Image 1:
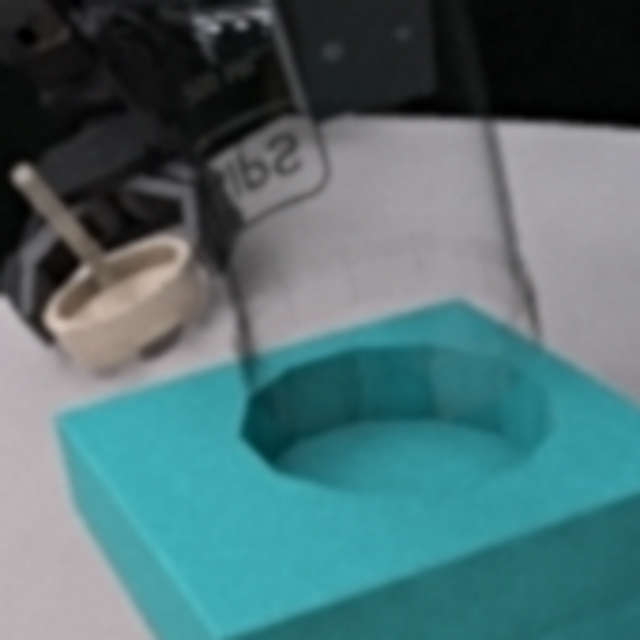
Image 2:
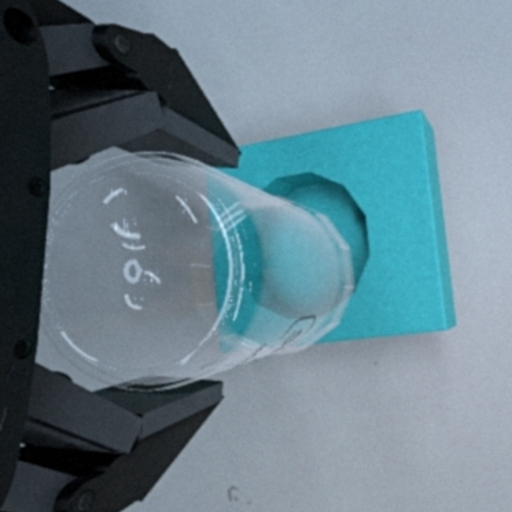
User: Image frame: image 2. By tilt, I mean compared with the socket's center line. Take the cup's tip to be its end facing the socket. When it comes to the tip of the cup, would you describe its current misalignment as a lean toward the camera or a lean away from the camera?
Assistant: Away
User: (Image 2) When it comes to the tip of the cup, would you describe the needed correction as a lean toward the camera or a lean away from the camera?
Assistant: Toward
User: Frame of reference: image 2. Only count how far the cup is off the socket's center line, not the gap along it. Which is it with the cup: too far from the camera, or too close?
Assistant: Too far from the camera, 4.9 mm.
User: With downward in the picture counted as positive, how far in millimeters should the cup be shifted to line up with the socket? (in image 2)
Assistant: -17.0 mm
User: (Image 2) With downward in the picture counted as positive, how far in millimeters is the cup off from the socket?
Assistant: +17.0 mm
